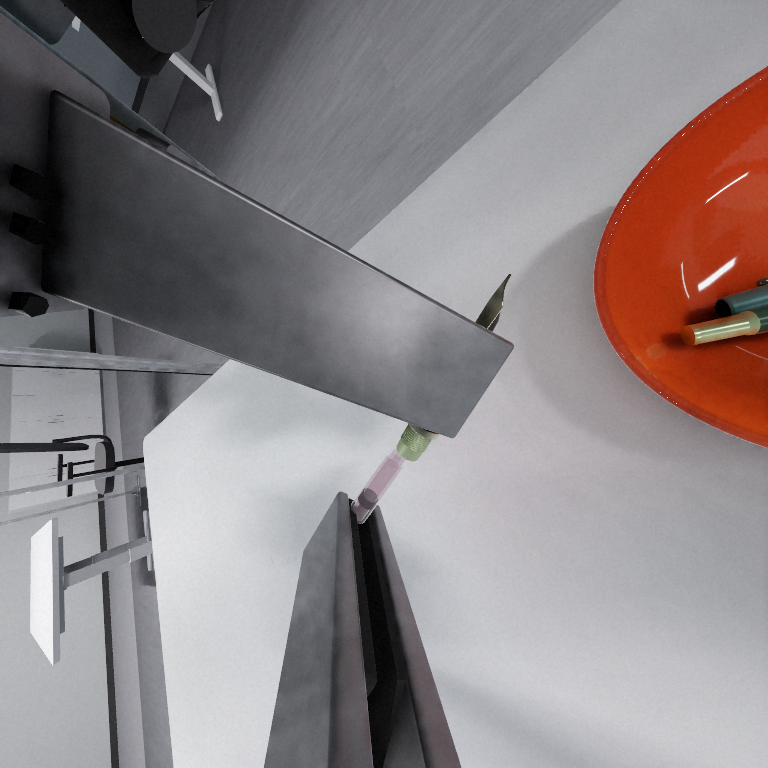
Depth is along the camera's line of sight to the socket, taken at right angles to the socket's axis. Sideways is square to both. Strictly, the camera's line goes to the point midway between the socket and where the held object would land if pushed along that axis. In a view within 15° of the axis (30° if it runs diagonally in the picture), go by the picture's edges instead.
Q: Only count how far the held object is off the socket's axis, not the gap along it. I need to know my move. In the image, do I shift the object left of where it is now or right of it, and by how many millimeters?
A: Right of it, 1.8 mm
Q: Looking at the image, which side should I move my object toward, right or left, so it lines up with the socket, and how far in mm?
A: Right, 1.8 mm
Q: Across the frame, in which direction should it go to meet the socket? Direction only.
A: right
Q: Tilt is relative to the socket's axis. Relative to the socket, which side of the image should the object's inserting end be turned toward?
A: Left
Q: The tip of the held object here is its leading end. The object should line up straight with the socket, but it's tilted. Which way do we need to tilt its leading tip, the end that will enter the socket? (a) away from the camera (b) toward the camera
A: b
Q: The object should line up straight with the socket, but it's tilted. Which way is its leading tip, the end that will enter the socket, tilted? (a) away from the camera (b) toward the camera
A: a
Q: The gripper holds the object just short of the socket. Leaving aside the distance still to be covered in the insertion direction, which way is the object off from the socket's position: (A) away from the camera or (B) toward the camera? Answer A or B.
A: A
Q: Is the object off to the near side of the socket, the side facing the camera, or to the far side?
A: far
